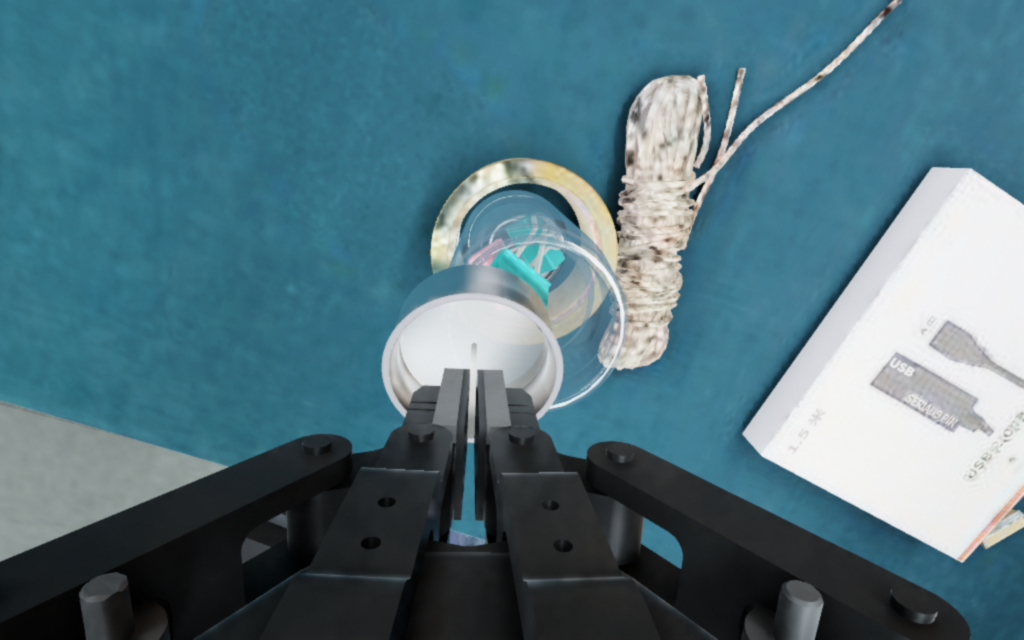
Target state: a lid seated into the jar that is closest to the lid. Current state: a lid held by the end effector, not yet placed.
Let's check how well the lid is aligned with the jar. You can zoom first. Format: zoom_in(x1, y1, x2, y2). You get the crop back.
zoom_in(150, 80, 690, 620)
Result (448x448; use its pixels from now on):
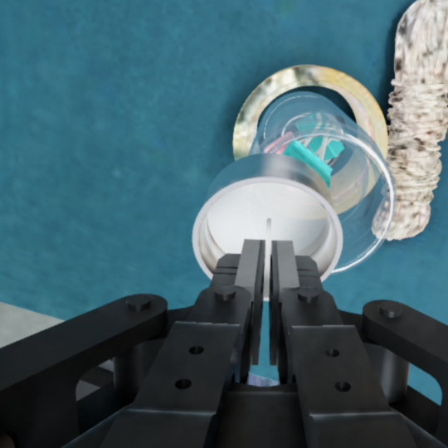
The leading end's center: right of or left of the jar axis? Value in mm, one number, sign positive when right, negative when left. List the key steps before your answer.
Leading end at [269, 210], jar at [319, 205]
Gap along the axis ≈ 8.2 mm
Pushed straight in, it lands at [269, 204]
Its miss has a component of 49.4 px left
Scale that way ≈ 2.55 px/mm
Offset = 49.4 / 2.55 = 19.4 mm
=> -19.4
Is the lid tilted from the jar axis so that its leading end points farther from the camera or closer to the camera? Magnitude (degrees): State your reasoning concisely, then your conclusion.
Leading end at [269, 210]
30 mm back along its center line: [267, 259]
If it were straight, that would be at [266, 238]
The difference has a component of 21.9 px farther from the camera
At about 2.93 px/mm, that's 21.9 / 2.93 = 7.5 mm
Its rear end leans asin(7.5 / 30) = 14° that way, so its leading end points closer to the camera
=> closer, 14°
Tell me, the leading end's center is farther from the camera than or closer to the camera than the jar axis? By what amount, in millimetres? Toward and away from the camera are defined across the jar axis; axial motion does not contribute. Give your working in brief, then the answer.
Leading end at [269, 210], jar at [319, 205]
Gap along the axis ≈ 8.2 mm
Pushed straight in, it lands at [269, 204]
Its miss has a component of 4.8 px closer to the camera
Scale that way ≈ 2.44 px/mm
Offset = 4.8 / 2.44 = 2.0 mm
=> closer, 2.0 mm
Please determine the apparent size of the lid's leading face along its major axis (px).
127 px
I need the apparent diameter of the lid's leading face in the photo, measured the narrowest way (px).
107 px
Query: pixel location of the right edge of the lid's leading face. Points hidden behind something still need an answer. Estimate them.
[332, 206]
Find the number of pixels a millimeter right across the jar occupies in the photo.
2.5
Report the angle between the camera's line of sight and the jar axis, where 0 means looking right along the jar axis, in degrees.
17°
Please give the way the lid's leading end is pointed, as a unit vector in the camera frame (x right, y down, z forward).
[-0.04, -0.50, 0.86]
